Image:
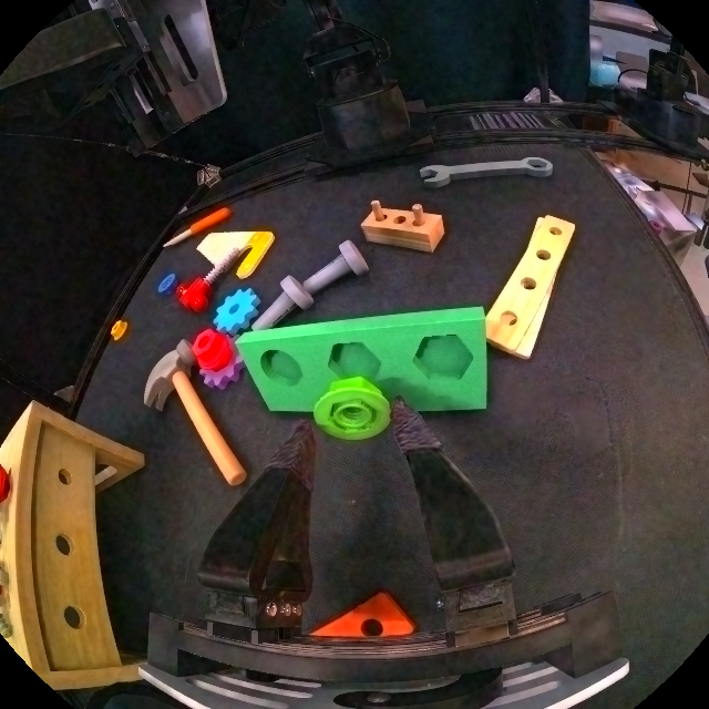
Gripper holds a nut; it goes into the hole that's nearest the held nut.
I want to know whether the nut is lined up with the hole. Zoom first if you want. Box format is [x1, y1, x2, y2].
[300, 290, 440, 430]
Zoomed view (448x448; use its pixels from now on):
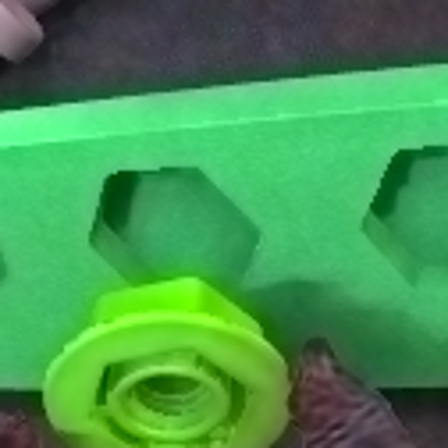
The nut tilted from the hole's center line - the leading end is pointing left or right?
left
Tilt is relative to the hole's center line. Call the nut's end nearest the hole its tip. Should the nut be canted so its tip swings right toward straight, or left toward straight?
Right
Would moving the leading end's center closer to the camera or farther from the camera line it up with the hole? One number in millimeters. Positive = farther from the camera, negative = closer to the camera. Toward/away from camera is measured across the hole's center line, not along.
6
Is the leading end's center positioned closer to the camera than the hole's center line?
yes
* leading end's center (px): [169, 343]
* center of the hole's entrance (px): [173, 239]
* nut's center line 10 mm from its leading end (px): [169, 394]
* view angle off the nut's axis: 45°
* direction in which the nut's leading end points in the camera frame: [0.01, -0.61, 0.80]
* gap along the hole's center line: 29 mm
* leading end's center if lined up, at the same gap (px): [124, 353]
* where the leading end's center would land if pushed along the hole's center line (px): [213, 227]
